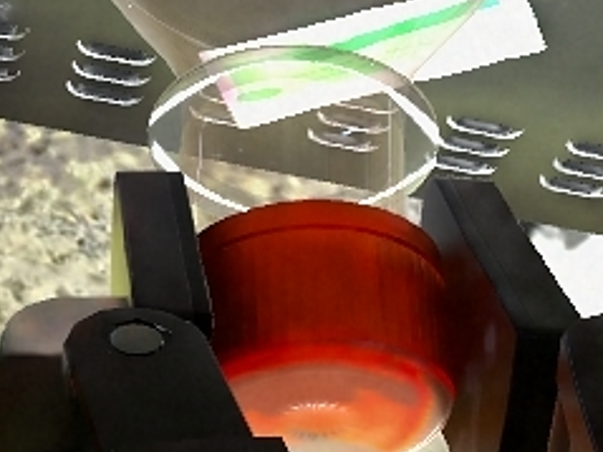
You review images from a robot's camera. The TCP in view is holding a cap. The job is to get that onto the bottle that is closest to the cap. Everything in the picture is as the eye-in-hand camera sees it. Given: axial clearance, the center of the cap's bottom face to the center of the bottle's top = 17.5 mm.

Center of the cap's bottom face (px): (303, 280)
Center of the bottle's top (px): (291, 150)
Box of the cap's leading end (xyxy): [167, 199, 443, 350]
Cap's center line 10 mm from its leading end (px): (309, 361)
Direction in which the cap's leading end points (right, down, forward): [0.01, -0.83, 0.55]
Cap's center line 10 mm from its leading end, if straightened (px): (302, 361)
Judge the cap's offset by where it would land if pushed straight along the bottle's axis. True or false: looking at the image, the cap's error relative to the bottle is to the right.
True
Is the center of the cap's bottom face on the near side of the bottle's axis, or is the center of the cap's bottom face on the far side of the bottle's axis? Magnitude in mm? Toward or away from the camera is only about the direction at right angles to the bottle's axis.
0.0 mm
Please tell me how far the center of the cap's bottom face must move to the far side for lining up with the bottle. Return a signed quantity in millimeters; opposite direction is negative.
0.0
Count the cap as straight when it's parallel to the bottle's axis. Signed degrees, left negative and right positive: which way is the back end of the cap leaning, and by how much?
+4°
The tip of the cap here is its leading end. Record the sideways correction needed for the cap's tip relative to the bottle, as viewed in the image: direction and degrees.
Right, 4°
